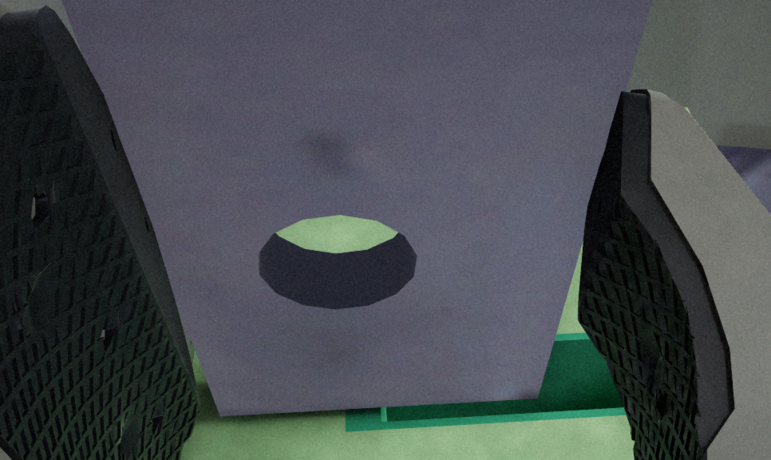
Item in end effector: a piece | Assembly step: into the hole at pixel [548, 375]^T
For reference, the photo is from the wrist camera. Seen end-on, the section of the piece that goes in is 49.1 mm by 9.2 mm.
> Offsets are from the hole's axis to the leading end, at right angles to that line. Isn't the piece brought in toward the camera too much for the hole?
Yes
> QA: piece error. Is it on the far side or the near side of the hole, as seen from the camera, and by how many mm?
Near side, 3.8 mm
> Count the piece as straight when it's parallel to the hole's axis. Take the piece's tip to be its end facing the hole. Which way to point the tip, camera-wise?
Toward the camera.
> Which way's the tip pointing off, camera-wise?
Away from the camera.
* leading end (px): (378, 380)
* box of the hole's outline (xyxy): [379, 332, 729, 422]
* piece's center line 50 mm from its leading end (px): (357, 162)
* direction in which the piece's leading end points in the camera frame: [0.02, 0.62, 0.79]
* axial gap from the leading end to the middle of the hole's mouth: 3.4 mm
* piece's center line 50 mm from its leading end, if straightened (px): (348, 123)
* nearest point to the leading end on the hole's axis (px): (549, 362)
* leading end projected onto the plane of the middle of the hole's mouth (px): (380, 393)
